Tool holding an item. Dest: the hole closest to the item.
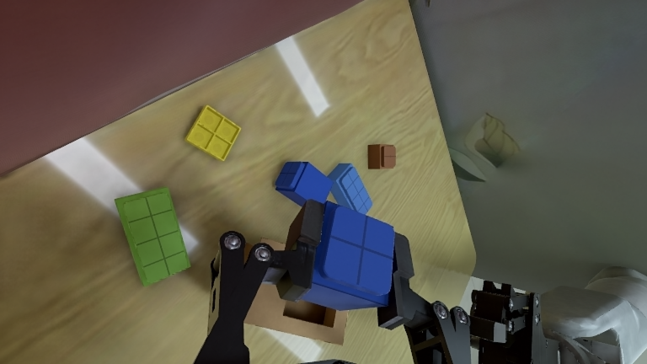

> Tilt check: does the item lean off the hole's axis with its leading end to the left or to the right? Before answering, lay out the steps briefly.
Leading end at (317, 268)
30 mm back along its center line: (345, 255)
If it were straight, that would be at (335, 259)
The difference has a component of 10.6 px to the right
At about 2.42 px/mm, that's 10.6 / 2.42 = 4.4 mm
Its tail end leans asin(4.4 / 30) = 8° that way, so its leading end points to the left
Answer: Left
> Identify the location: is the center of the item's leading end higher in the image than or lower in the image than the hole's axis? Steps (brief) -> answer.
Leading end at (317, 268), hole at (314, 293)
Gap along the axis ≈ 54.2 mm
Pushed straight in, it lands at (299, 277)
Its miss has a component of 16.5 px toward the top of the picture
Scale that way ≈ 1.62 px/mm
Offset = 16.5 / 1.62 = 10.2 mm
Answer: Higher
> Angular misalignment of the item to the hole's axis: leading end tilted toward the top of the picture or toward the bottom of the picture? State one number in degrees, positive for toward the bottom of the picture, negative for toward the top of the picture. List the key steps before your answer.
Leading end at (317, 268)
30 mm back along its center line: (345, 255)
If it were straight, that would be at (335, 259)
The difference has a component of 4.7 px toward the top of the picture
At about 2.6 px/mm, that's 4.7 / 2.6 = 1.8 mm
Its tail end leans asin(1.8 / 30) = 3° that way, so its leading end points toward the bottom of the picture
Answer: 3
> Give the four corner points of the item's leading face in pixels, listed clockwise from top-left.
(296, 227), (351, 247), (341, 311), (278, 292)
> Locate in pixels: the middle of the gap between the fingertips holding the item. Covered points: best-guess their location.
(349, 235)
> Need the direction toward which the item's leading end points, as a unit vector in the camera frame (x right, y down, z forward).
[-0.39, 0.43, 0.82]
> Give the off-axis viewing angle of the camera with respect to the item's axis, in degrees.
24 deg
